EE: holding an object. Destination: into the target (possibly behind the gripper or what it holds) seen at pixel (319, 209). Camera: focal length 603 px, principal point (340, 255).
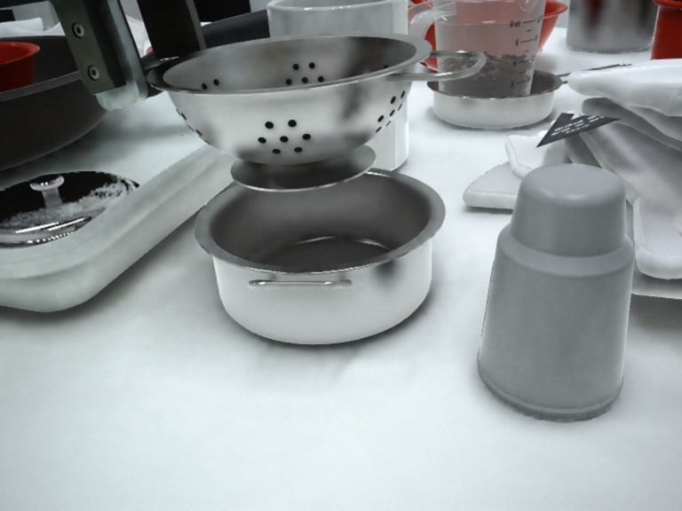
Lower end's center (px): (303, 163)
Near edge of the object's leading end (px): (305, 190)
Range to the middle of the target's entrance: 24.5 cm

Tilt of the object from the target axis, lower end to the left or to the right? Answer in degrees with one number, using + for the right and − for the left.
1

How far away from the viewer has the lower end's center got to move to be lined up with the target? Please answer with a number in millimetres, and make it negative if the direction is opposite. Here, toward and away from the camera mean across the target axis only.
-0.6

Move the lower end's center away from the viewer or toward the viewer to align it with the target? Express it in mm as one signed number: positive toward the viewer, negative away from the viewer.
0.6

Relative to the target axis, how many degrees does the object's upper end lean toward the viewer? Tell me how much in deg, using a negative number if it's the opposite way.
-1
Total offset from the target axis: 4.8 mm
